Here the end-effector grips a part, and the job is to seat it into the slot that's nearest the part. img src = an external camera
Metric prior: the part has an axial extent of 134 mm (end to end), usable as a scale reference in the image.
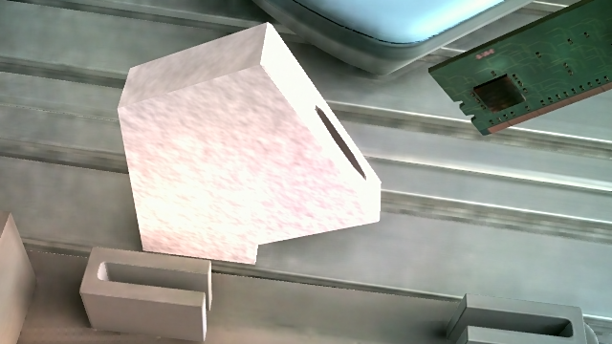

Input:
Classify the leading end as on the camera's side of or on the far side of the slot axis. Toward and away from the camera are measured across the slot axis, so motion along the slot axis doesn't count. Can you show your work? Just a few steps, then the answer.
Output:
Leading end at (456, 103), slot at (342, 144)
Gap along the axis ≈ 33.1 mm
Pushed straight in, it lands at (345, 131)
Its miss has a component of 6.6 px away from the camera
Scale that way ≈ 1.25 px/mm
Offset = 6.6 / 1.25 = 5.3 mm
=> far side

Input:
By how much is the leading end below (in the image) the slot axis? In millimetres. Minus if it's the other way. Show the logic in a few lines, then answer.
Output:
Leading end at (456, 103), slot at (342, 144)
Gap along the axis ≈ 33.1 mm
Pushed straight in, it lands at (345, 131)
Its miss has a component of 11.8 px up in the image
Scale that way ≈ 3.49 px/mm
Offset = 11.8 / 3.49 = 3.4 mm
=> -3.4

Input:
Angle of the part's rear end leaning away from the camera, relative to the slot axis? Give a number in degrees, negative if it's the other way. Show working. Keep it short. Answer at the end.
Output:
If it were straight, the part would be seen about 78° from end-on
It's seen about 71° from end-on
Its rear end leans 78 - 71 = 7° towards the camera, so its leading end points away from the camera
=> -7

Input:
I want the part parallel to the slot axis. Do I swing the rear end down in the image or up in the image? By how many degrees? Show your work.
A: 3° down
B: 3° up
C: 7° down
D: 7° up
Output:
Leading end at (456, 103)
30 mm back along its center line: (564, 60)
If it were straight, that would be at (571, 75)
The difference has a component of 15.7 px up in the image
At about 3.98 px/mm, that's 15.7 / 3.98 = 3.9 mm
Its rear end leans asin(3.9 / 30) = 7° that way, so its leading end points down in the image
=> C
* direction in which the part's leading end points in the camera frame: [-0.79, 0.31, 0.53]
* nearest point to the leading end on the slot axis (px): (455, 117)
